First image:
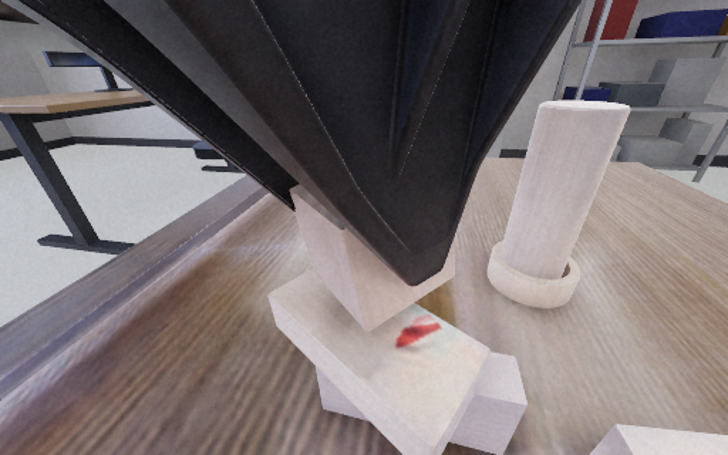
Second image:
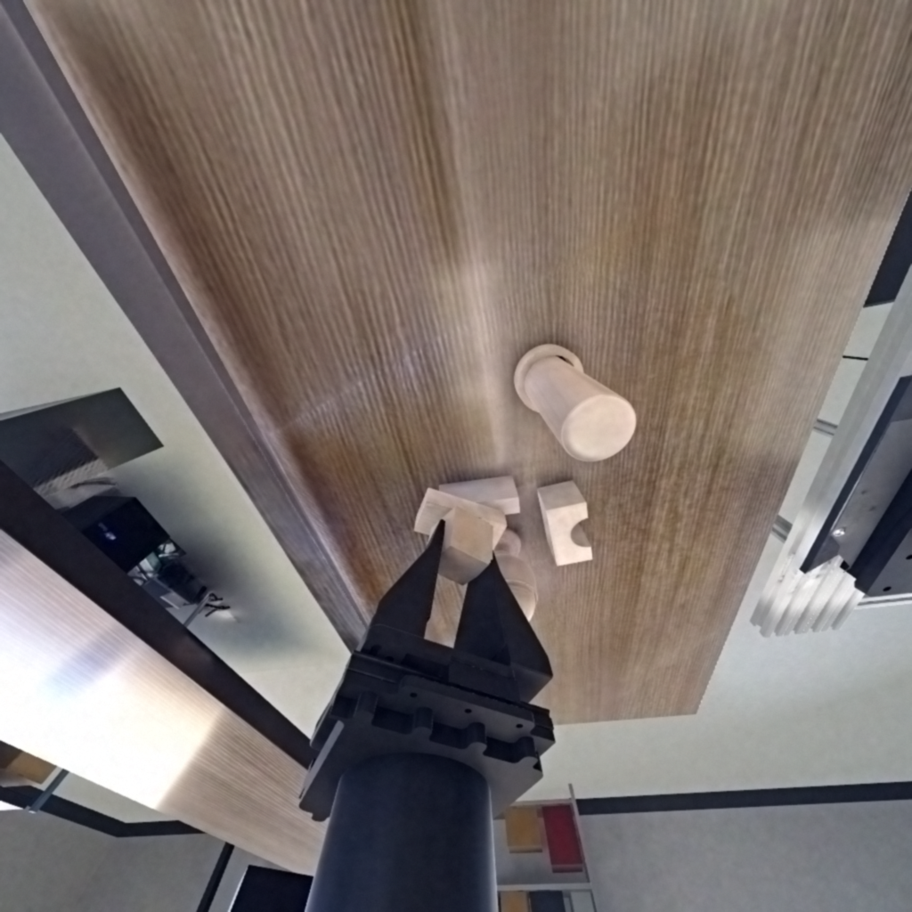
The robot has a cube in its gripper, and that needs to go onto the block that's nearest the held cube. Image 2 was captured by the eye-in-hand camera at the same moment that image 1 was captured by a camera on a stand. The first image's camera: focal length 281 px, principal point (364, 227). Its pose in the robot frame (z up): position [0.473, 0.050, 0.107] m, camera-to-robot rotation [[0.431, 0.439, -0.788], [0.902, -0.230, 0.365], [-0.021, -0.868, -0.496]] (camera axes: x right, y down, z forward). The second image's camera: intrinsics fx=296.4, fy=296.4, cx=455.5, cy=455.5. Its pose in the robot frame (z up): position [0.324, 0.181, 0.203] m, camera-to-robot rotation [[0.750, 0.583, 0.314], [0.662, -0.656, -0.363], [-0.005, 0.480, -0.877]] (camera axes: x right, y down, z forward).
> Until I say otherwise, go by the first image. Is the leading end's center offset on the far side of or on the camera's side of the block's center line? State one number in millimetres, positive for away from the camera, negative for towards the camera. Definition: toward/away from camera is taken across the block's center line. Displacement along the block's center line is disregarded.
8.7

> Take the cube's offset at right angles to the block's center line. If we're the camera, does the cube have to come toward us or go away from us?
toward us

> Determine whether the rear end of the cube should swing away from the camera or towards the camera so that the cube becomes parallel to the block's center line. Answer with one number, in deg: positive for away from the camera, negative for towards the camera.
3

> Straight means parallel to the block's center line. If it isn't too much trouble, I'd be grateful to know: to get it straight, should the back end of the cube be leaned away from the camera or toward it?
Away

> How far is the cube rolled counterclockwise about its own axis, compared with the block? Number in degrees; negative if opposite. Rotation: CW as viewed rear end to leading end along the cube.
-12

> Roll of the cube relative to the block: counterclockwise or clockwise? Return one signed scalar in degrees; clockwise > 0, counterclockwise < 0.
12

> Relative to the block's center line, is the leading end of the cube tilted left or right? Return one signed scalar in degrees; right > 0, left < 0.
9

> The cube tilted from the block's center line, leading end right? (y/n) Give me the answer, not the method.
yes
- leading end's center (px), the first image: (380, 274)
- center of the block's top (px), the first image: (367, 318)
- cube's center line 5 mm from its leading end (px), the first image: (377, 261)
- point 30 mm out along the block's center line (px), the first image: (365, 225)
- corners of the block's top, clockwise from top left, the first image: (266, 293), (335, 254), (496, 349), (432, 449)
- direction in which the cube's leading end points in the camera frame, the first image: [0.18, 0.83, 0.54]
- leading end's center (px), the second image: (461, 526)
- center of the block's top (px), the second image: (460, 528)
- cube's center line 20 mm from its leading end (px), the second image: (457, 551)
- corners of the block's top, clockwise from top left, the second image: (426, 500), (508, 525), (491, 553), (413, 531)
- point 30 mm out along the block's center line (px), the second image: (461, 562)
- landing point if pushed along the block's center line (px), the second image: (461, 518)
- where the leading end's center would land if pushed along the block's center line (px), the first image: (380, 296)

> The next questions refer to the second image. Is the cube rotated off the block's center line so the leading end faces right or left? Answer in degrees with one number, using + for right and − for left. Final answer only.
7

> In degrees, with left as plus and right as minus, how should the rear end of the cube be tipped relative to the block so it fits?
-7°
